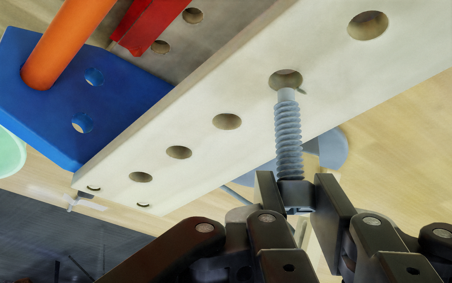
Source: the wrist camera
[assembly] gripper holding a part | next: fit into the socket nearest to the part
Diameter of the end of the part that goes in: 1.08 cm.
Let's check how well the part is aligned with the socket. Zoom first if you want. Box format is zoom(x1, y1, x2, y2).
zoom(220, 60, 360, 200)
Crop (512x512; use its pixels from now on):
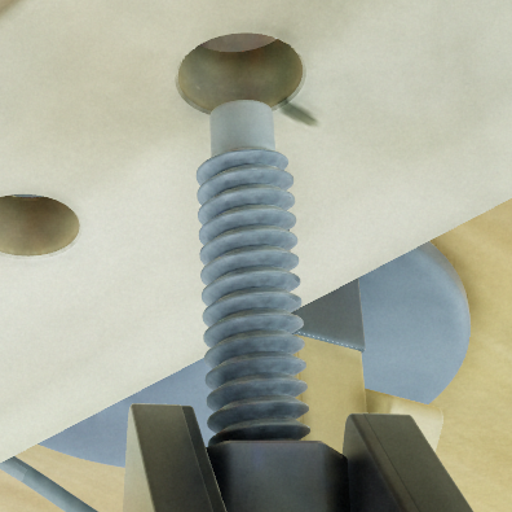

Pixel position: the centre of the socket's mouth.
(240, 76)

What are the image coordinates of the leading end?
(241, 111)

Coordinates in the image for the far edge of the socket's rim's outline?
(242, 116)

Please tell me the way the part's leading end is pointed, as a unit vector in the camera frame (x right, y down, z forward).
[-0.01, -0.95, 0.32]

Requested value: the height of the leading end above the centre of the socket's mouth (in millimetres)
4 mm

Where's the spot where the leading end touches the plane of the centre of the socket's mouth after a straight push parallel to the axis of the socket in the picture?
(239, 86)

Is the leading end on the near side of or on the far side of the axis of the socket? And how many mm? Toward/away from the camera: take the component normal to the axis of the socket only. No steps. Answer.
far side, 2 mm

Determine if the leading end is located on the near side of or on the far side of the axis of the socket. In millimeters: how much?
far side, 2 mm

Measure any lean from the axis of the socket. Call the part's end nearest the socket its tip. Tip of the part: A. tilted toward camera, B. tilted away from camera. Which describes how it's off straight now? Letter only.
A

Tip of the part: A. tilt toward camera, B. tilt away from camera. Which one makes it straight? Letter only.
B
